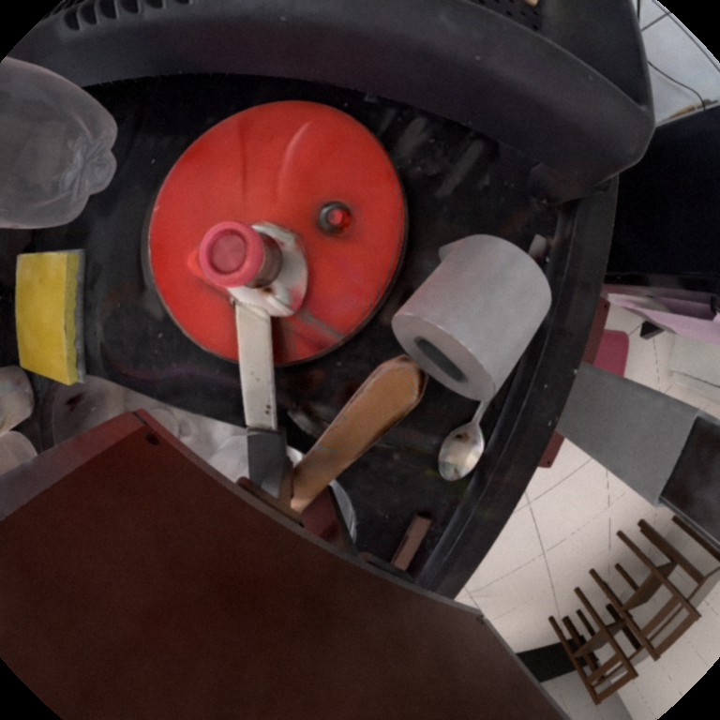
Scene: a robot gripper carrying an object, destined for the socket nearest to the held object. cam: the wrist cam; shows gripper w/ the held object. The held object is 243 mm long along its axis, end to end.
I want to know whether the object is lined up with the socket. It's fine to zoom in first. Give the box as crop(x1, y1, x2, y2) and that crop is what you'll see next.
crop(230, 260, 480, 510)
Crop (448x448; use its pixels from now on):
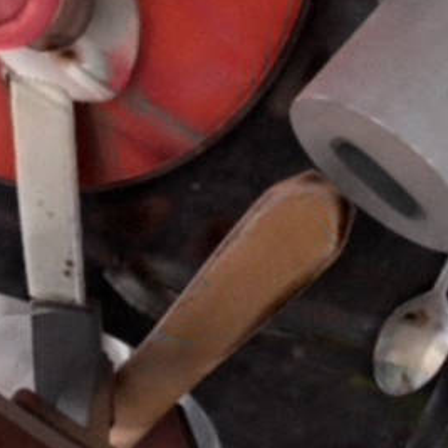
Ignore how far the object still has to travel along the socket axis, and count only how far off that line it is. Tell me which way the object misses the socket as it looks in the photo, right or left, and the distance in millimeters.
Left, 7.9 millimeters
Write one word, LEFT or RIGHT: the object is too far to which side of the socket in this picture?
LEFT
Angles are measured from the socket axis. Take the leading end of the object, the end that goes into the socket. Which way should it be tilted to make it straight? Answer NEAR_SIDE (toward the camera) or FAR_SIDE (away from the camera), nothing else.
FAR_SIDE
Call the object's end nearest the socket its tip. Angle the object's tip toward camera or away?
away
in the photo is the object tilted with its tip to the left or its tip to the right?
right
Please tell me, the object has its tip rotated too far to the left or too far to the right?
Too far to the right.
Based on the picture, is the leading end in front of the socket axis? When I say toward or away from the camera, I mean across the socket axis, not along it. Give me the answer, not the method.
no
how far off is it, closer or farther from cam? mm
farther, 10.8 mm
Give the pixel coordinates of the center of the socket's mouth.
(377, 180)
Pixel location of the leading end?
(335, 186)
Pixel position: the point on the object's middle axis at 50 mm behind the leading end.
(217, 314)
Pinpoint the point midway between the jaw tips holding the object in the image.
(121, 404)
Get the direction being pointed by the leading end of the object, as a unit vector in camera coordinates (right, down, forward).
[0.67, -0.74, -0.07]
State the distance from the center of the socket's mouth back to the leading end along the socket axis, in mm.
5.6 mm
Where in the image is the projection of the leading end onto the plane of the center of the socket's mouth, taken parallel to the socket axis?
(347, 172)
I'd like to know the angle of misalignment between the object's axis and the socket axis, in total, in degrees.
14.5°
